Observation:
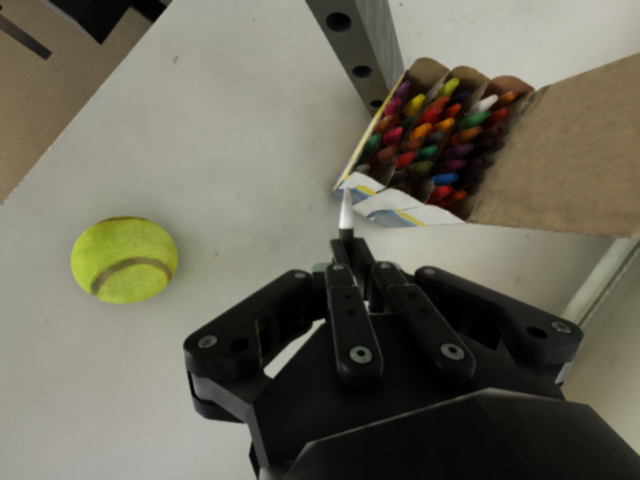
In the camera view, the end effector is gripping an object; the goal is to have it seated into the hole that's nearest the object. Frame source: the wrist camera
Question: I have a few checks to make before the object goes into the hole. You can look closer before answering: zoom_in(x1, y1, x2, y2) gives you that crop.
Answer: zoom_in(200, 10, 520, 330)
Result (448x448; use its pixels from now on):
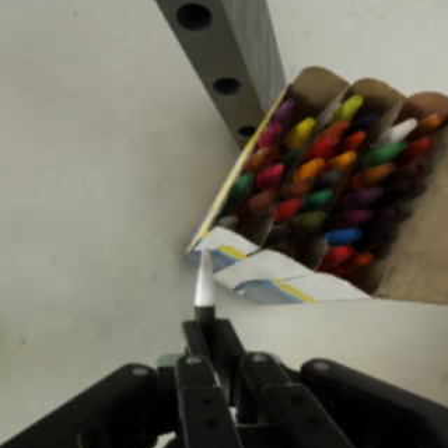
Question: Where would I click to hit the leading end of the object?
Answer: (206, 247)
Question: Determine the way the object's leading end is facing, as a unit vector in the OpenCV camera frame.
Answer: [0.00, -0.99, -0.14]
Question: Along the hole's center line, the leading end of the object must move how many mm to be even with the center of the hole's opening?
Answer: 72.5 mm
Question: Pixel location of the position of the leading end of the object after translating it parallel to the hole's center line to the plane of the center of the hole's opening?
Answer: (228, 79)
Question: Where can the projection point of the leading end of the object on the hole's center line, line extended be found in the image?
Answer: (205, 250)
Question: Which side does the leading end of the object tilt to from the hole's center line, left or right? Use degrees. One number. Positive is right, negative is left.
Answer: -7
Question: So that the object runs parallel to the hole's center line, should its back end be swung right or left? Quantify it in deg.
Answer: 7 deg left
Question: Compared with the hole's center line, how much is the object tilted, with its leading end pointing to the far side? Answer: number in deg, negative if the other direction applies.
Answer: -8
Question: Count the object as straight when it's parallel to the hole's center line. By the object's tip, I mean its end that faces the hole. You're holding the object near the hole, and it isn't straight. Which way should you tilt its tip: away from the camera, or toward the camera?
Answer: away
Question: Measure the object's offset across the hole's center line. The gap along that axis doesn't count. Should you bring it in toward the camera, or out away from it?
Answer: Out away from it
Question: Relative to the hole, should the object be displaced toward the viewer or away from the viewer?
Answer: Away from the viewer
